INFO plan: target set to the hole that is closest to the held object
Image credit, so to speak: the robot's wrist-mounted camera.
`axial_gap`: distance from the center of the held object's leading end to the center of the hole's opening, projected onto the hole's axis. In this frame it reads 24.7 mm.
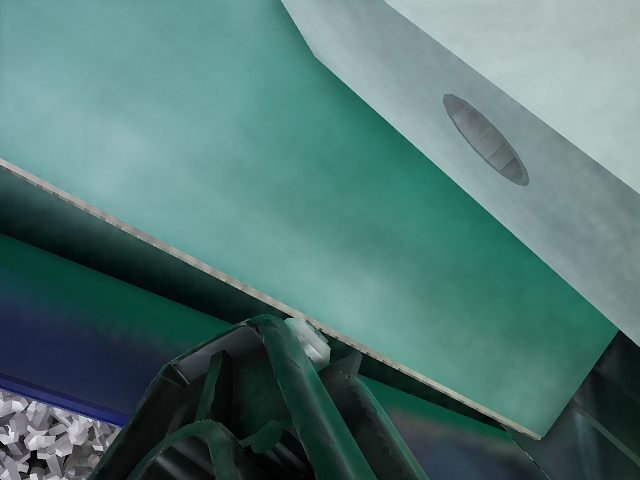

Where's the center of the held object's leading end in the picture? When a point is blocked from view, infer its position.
(317, 330)
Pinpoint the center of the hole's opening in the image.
(484, 140)
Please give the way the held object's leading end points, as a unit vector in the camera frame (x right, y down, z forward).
[0.71, -0.70, 0.06]
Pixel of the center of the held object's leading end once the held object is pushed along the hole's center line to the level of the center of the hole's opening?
(504, 162)
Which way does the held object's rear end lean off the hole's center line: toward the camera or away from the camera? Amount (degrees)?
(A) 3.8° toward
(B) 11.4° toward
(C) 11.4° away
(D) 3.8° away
A
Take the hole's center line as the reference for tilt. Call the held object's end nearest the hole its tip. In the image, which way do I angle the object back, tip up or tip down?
Tip down
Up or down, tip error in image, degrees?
Up 2.7°
